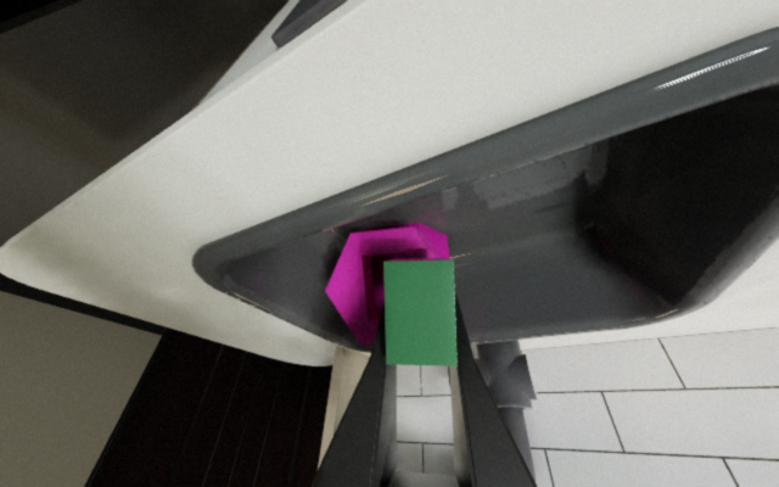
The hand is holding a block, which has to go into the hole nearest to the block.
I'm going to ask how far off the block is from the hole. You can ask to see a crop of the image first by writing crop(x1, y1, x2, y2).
crop(350, 180, 540, 370)
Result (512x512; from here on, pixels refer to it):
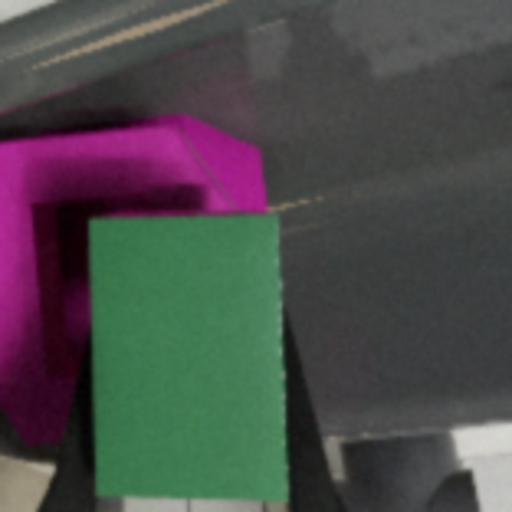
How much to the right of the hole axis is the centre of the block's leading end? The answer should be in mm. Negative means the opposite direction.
22
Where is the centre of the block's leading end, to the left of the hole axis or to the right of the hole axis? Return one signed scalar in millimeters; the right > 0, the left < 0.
22
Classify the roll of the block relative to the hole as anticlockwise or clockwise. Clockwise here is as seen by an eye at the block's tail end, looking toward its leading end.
clockwise
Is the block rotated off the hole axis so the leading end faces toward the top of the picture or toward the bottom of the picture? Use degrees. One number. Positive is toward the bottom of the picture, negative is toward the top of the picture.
0.8
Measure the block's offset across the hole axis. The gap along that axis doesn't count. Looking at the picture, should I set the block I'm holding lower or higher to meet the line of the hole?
higher
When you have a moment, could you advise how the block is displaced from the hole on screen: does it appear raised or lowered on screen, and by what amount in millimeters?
Lowered, 1 mm
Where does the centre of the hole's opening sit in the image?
[96, 286]
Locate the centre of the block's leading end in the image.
[189, 314]
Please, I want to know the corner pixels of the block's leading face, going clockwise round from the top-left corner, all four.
[117, 212], [257, 208], [265, 419], [123, 417]
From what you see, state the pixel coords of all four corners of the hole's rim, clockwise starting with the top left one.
[30, 203], [148, 192], [165, 372], [46, 378]
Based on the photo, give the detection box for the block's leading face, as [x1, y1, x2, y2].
[117, 208, 265, 419]
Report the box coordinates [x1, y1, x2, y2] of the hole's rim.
[30, 192, 165, 378]
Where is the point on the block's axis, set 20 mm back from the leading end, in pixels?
[188, 334]
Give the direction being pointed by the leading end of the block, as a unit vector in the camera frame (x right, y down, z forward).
[0.13, 0.03, 0.99]
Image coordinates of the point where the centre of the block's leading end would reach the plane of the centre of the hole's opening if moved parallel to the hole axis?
[196, 296]
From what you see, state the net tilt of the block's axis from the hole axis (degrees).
3.1 degrees
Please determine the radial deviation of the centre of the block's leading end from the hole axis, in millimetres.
22 mm
